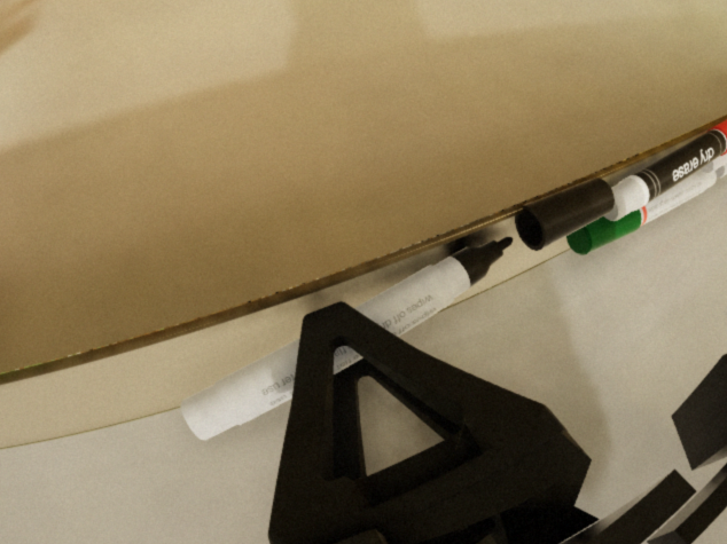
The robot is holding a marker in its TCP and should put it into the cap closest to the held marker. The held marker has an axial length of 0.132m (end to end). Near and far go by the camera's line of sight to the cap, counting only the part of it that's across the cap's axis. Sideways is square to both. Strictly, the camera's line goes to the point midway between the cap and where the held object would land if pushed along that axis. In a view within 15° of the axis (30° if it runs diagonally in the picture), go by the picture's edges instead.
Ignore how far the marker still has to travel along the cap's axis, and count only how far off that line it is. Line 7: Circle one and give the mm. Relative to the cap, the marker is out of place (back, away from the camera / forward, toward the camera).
Back, away from the camera, 13 mm
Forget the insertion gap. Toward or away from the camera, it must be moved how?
Toward the camera
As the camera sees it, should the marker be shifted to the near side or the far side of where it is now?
the near side
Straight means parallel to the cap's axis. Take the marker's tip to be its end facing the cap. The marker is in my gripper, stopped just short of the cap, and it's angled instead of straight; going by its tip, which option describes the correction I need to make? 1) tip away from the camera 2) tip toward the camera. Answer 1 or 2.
2
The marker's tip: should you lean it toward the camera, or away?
toward
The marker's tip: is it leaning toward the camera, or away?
away
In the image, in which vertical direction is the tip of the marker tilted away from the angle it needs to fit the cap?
Up
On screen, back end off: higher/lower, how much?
Lower, 8°
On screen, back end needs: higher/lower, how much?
Higher, 8°
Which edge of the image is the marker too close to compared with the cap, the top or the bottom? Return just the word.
bottom
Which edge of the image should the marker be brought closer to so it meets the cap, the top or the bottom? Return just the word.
top
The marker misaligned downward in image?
Yes
